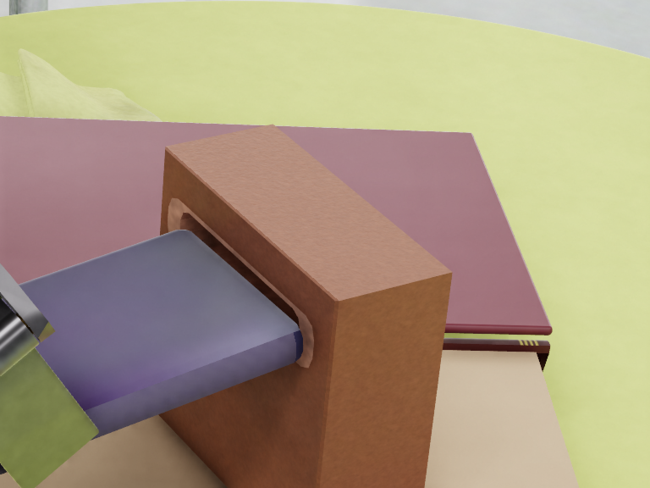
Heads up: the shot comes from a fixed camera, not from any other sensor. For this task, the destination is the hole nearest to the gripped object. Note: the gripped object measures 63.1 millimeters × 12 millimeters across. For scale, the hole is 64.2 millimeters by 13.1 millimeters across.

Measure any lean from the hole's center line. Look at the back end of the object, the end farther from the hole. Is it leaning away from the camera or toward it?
Away
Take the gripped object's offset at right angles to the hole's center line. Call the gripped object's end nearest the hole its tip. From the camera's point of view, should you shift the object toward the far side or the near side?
The far side
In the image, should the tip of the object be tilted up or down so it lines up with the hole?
down
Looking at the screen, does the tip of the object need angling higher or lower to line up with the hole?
Lower
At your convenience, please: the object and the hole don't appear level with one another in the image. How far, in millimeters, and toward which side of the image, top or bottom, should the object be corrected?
Toward the top, 3 mm
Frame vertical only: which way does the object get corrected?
Toward the top
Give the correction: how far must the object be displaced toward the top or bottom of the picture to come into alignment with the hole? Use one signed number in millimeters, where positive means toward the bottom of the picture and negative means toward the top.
-3 mm
